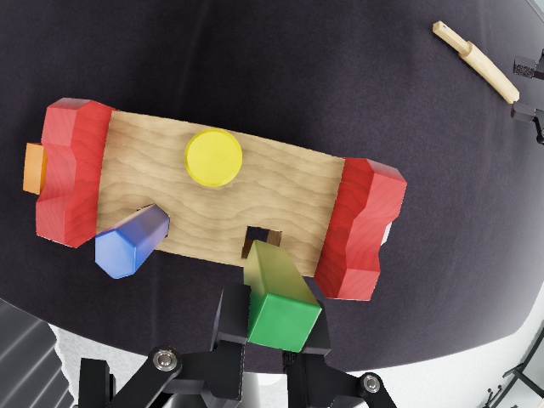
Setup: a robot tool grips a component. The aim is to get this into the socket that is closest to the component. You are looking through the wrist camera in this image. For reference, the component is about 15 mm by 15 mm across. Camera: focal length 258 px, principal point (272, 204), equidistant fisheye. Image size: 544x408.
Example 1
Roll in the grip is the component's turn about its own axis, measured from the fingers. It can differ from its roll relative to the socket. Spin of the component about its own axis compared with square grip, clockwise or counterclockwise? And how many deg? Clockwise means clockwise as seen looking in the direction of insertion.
5° clockwise
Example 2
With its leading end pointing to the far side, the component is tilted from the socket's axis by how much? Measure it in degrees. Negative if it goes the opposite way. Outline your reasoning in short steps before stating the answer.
Leading end at (264, 259)
50 mm back along its center line: (281, 318)
If it were straight, that would be at (286, 331)
The difference has a component of 13.2 px to the near side
At about 2.93 px/mm, that's 13.2 / 2.93 = 4.5 mm
Its tail end leans asin(4.5 / 50) = 5° that way, so its leading end points to the far side
=> 5
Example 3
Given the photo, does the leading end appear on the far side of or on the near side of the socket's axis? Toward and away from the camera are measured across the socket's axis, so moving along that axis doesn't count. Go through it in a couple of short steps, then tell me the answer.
Leading end at (264, 259), socket at (261, 245)
Gap along the axis ≈ 5.0 mm
Pushed straight in, it lands at (263, 255)
Its miss has a component of 10.1 px to the far side
Scale that way ≈ 2.06 px/mm
Offset = 10.1 / 2.06 = 4.9 mm
=> Far side
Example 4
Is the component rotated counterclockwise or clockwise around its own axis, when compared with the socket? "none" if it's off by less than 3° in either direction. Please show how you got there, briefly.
Across its leading end, its midline runs from (248, 254) to (280, 264)
Matched to the socket, that would run from (247, 256) to (281, 262)
So it's rolled about 8° clockwise
=> Clockwise
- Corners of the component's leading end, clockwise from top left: (254, 238), (286, 249), (274, 279), (242, 269)
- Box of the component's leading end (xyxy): [242, 238, 286, 279]
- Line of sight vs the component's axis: 19°
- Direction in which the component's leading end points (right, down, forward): [-0.11, -0.10, 0.99]
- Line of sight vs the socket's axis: 20°
